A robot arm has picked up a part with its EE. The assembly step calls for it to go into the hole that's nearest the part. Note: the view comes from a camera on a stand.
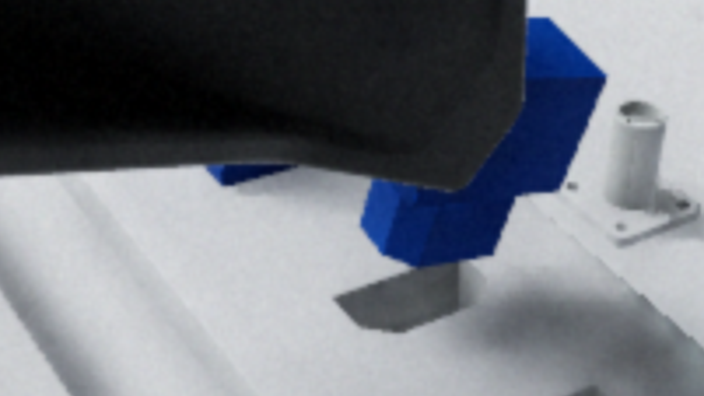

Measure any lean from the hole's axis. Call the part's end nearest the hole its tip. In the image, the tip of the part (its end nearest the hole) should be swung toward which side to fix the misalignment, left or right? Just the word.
right
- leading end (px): [437, 239]
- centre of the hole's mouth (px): [419, 295]
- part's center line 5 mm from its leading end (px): [449, 206]
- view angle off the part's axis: 55°
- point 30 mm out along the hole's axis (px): [419, 79]
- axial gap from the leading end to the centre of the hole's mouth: 9.1 mm
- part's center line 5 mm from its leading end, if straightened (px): [438, 204]
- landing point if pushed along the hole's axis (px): [437, 298]
